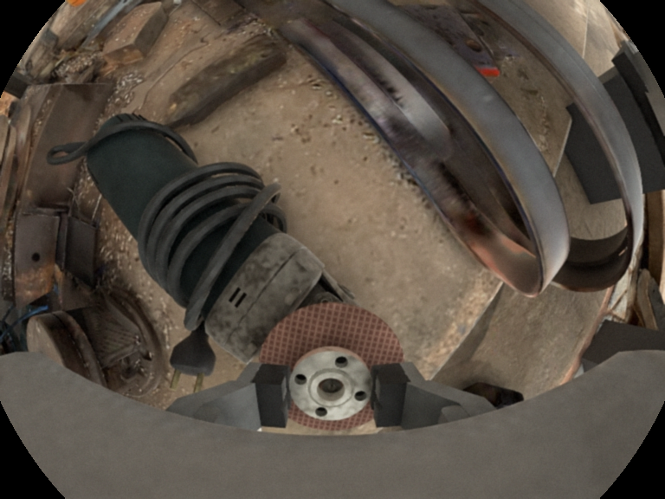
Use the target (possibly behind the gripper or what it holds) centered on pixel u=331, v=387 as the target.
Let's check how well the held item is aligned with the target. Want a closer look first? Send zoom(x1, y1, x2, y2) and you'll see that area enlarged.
zoom(260, 260, 400, 400)
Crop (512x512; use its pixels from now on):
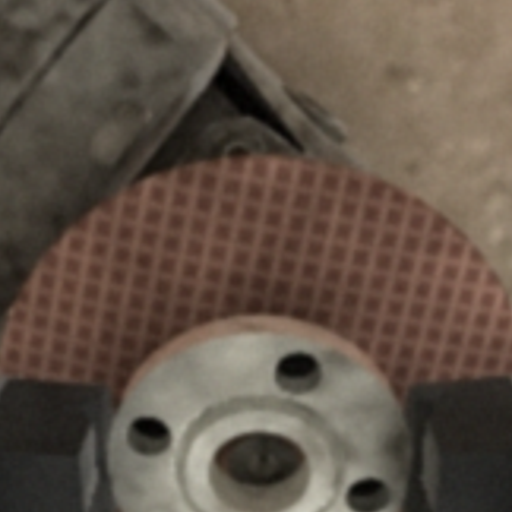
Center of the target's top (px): [263, 465]
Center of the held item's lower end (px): [259, 446]
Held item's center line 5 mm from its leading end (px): [259, 469]
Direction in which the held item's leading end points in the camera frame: [-0.01, 0.03, 1.00]
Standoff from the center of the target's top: 1.6 mm
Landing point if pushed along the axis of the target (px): [259, 439]
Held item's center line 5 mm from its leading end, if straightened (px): [259, 469]
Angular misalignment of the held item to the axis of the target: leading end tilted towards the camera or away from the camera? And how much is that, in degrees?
Away, 0.4 degrees
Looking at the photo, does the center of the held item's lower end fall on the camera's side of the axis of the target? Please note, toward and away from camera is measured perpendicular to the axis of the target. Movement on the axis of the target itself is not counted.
Yes
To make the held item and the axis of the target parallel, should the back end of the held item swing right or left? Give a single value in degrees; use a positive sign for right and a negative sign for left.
-0.1
